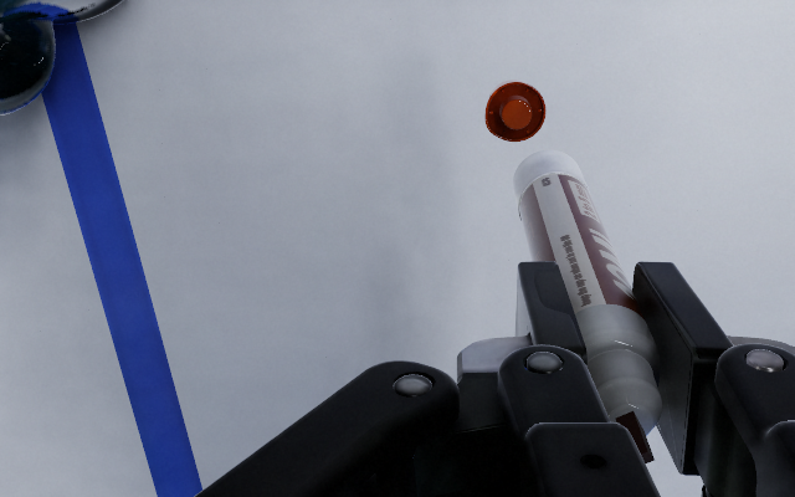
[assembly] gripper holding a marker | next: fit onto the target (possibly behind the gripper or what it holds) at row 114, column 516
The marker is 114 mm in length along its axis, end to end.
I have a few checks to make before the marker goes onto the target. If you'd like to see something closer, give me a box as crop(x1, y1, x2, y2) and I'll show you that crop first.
crop(440, 30, 660, 250)
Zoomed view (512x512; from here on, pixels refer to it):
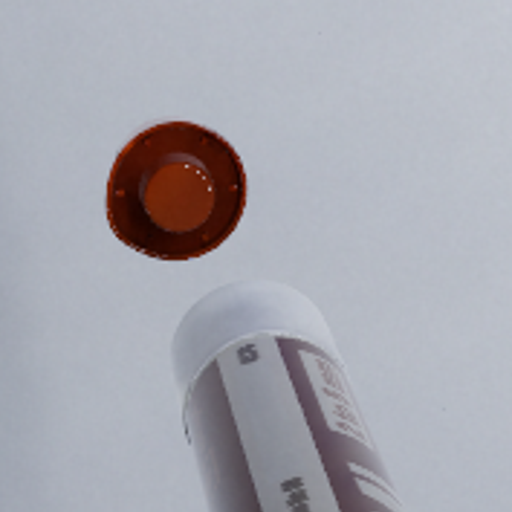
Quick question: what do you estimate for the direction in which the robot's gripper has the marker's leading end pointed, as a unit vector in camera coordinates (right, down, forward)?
[0.02, -0.43, 0.90]
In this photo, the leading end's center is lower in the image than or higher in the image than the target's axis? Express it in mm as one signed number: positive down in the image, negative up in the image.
11.2
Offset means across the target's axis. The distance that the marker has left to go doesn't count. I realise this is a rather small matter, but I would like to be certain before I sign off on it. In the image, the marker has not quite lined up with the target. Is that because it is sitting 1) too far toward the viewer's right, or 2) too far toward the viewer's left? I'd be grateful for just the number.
1
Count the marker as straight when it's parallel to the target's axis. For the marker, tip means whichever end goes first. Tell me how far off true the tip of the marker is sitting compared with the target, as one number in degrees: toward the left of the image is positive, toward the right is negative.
2°
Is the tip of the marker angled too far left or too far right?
Too far left
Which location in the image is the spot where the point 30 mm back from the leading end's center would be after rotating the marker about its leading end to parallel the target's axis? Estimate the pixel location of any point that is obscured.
(278, 419)
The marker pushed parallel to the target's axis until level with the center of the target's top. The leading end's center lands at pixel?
(219, 284)
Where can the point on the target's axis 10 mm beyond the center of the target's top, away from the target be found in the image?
(184, 209)
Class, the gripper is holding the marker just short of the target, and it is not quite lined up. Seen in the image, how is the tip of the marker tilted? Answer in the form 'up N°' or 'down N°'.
up 9°
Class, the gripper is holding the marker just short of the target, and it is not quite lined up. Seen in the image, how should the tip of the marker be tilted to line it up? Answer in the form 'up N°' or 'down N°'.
down 9°
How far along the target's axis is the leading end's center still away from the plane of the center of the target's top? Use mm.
Hard to tell when looking along the axis: about 20 to 49 mm. A side view would settle it.
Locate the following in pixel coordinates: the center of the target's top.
(179, 198)
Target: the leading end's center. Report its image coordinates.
(249, 354)
